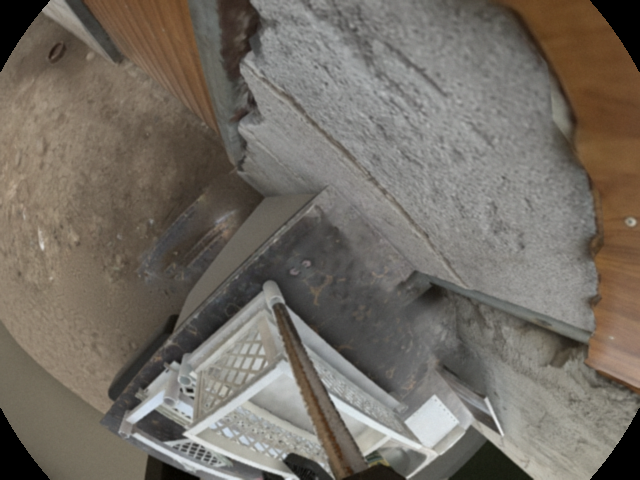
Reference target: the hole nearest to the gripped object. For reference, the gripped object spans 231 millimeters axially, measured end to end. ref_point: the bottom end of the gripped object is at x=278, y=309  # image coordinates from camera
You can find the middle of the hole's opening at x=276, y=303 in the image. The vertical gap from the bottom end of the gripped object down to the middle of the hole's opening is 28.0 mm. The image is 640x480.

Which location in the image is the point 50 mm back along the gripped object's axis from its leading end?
x=287, y=331

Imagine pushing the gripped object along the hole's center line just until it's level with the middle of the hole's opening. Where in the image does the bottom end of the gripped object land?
x=274, y=298

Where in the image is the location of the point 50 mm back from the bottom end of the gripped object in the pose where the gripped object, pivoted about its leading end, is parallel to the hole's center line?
x=288, y=333

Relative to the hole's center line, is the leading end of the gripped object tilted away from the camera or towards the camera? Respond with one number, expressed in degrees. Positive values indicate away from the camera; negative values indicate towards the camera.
3

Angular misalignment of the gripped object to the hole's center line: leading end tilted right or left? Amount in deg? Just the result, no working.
0 degrees

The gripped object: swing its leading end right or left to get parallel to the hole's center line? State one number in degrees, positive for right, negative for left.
0

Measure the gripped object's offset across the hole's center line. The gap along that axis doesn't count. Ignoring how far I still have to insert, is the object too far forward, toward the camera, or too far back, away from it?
It's too far forward.

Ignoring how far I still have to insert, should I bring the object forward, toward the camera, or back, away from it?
I should bring it back.
